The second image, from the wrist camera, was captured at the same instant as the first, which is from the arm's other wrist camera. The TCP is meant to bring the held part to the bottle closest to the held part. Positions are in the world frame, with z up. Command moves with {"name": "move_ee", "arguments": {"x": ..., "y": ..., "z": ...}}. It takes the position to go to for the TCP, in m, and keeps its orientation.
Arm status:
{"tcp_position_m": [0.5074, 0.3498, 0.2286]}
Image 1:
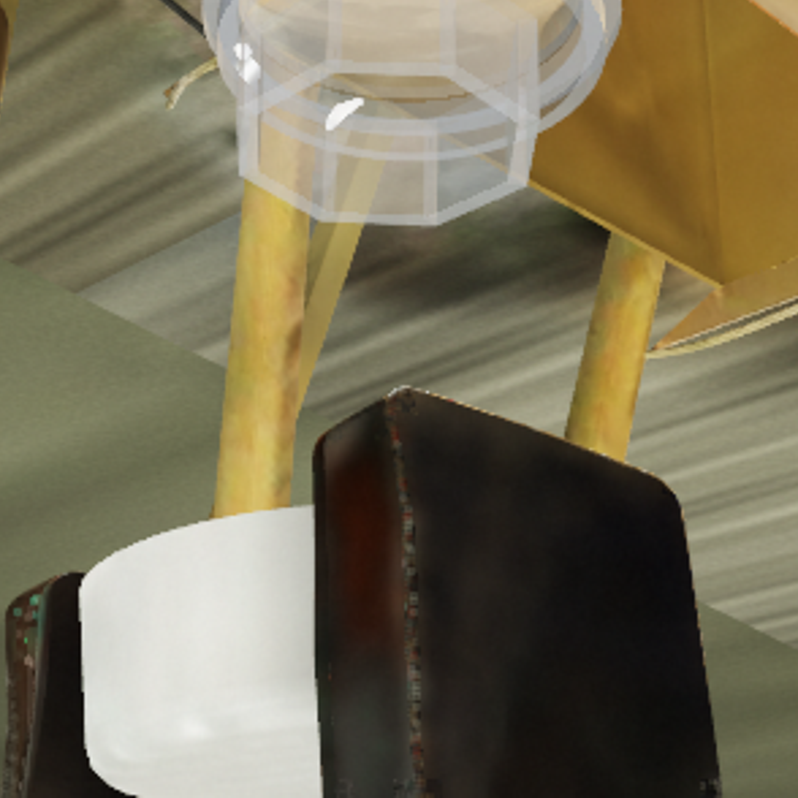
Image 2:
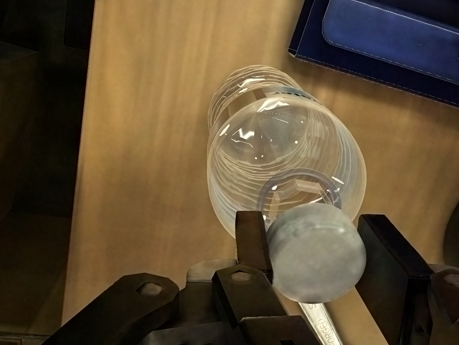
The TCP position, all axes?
[0.5074, 0.3498, 0.2286]
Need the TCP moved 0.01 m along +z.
{"name": "move_ee", "arguments": {"x": 0.5074, "y": 0.3498, "z": 0.2386}}
